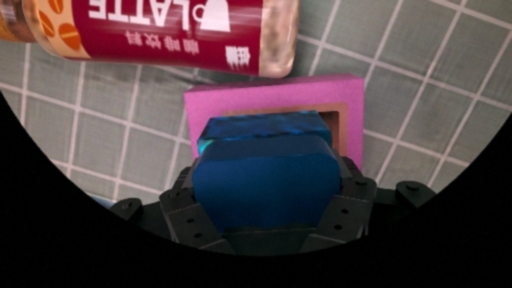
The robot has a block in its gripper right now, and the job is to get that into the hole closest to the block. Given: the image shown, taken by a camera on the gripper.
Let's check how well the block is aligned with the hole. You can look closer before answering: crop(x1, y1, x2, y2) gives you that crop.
crop(100, 8, 380, 288)
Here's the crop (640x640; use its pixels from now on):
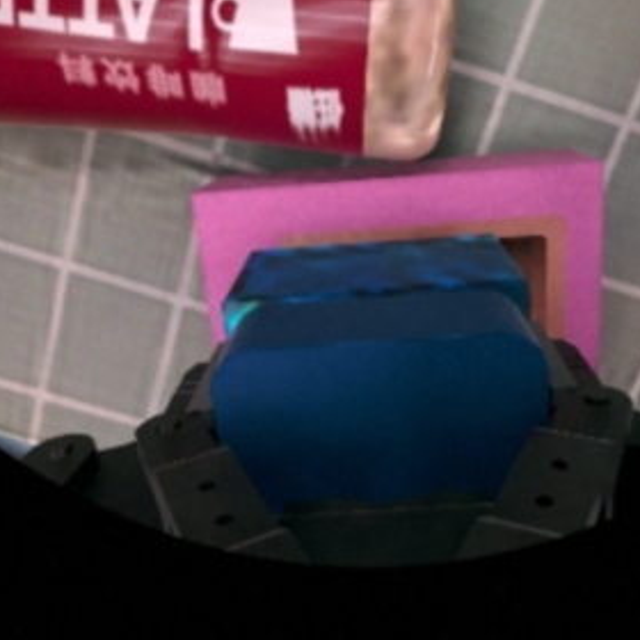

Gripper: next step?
Swing the block's tail end 3° nearer to the camera, pivoting on its leading end. Move the block 13.0 mm to the right and 5.3 mm further from the camera. Then slide it straight in.
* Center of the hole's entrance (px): [427, 359]
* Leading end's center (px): [379, 354]
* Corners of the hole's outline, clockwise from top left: [297, 252], [546, 234], [546, 456], [321, 469]
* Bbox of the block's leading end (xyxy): [248, 232, 497, 461]
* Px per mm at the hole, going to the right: 3.6
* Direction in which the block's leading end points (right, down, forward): [0.01, -0.35, 0.94]
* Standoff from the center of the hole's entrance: 6.9 mm
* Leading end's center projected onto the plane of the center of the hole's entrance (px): [379, 345]
